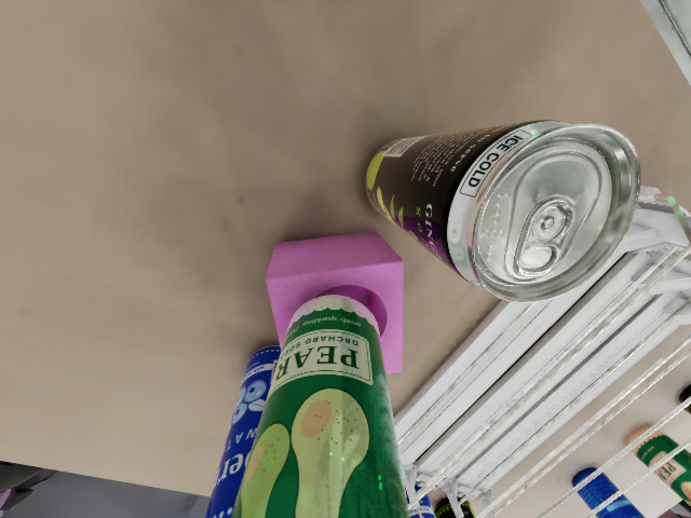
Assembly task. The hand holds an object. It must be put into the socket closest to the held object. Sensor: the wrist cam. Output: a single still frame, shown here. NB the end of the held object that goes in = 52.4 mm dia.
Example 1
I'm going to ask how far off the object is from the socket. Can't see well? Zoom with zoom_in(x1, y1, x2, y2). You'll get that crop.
zoom_in(170, 158, 530, 518)
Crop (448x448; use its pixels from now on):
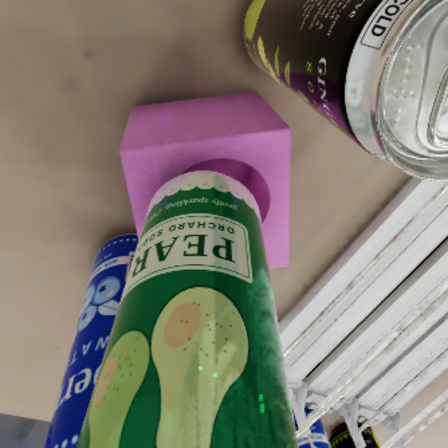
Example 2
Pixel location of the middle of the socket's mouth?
(218, 206)
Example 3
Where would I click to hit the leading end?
(204, 210)
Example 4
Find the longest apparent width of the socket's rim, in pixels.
108
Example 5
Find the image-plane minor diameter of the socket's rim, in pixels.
88
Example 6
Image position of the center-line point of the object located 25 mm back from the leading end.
(202, 250)
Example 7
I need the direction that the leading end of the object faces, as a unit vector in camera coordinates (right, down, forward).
[0.00, -0.43, 0.90]
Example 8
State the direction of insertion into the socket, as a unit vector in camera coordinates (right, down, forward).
[-0.15, -0.37, 0.92]
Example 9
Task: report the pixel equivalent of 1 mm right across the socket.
2.0
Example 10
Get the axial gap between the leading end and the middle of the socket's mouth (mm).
6.7
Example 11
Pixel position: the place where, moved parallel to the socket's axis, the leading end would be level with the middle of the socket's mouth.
(203, 202)
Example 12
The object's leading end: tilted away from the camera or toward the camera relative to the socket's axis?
Toward
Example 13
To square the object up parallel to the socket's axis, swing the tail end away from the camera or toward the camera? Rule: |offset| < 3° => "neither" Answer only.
neither
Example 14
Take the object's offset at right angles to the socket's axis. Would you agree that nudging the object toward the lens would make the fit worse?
Yes
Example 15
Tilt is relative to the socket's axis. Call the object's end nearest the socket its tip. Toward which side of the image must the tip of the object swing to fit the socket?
Left
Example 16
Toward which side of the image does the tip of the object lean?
Right
